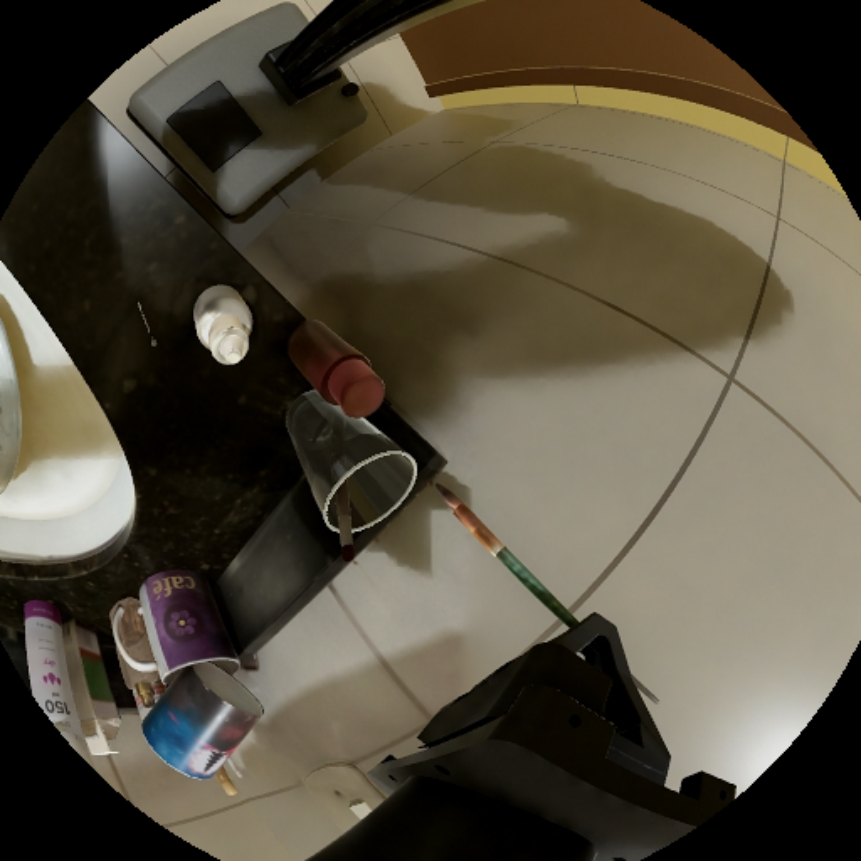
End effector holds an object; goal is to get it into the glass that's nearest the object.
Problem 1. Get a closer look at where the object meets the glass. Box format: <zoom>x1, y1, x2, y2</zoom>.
<zoom>260, 280, 560, 580</zoom>
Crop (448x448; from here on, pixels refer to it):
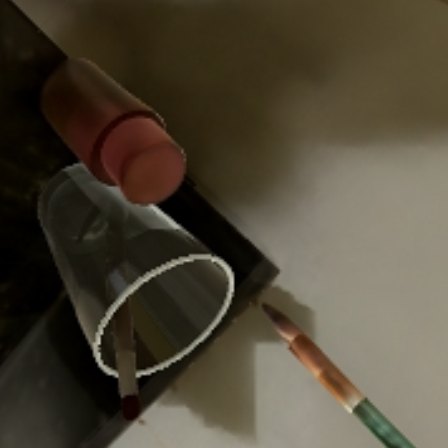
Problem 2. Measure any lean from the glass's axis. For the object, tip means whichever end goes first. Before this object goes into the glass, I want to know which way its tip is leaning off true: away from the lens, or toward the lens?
Away from the lens
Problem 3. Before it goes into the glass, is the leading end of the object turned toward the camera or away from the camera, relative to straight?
away
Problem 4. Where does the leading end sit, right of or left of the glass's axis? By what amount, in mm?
right, 32.0 mm
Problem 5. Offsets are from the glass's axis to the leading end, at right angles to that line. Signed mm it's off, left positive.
-32.0 mm
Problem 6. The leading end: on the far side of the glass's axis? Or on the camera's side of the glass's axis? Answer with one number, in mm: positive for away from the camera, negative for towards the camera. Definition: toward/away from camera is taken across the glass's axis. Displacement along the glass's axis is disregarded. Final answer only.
-13.6
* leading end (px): (264, 304)
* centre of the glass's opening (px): (168, 321)
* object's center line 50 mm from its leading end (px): (358, 402)
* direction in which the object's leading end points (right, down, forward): [-0.58, -0.53, 0.62]
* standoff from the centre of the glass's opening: 29.4 mm
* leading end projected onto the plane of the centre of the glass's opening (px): (216, 255)
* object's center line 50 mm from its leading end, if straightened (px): (362, 402)
